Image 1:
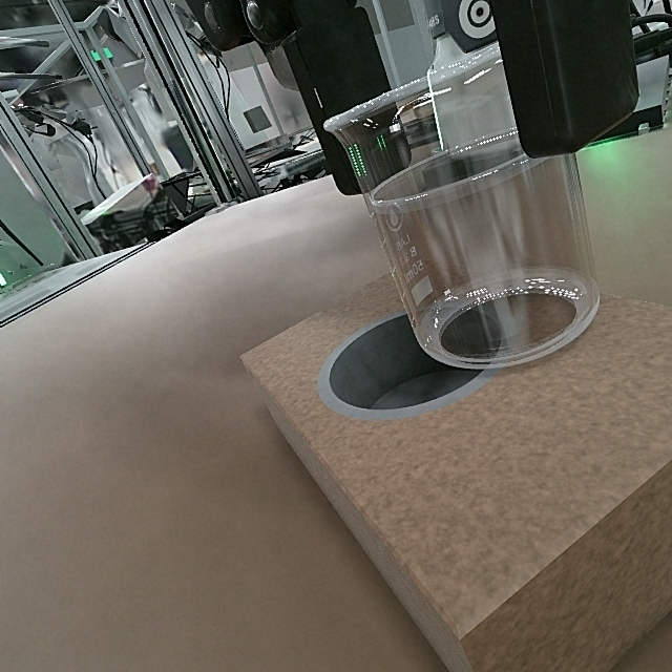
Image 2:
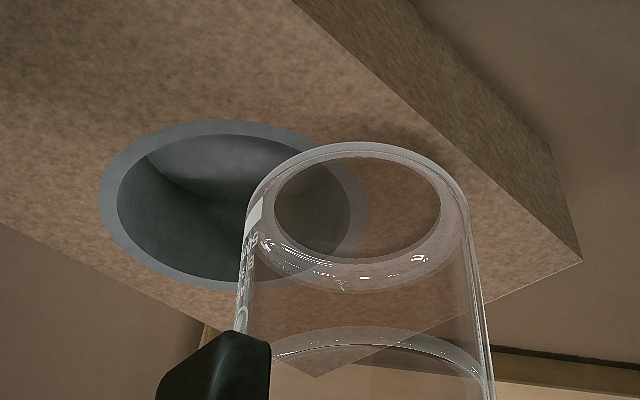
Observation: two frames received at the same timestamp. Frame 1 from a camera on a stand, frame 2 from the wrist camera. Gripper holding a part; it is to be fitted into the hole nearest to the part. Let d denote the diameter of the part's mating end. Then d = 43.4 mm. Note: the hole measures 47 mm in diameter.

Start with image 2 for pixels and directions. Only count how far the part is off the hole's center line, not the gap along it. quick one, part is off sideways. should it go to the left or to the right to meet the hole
to the left
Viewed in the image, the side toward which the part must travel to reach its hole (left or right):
Left
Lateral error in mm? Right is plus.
25 mm
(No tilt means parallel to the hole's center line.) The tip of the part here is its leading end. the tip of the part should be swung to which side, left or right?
left
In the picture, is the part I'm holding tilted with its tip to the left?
No
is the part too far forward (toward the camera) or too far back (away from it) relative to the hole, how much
too far forward, 4 mm
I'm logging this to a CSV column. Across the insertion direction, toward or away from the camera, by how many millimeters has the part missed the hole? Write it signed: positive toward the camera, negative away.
4
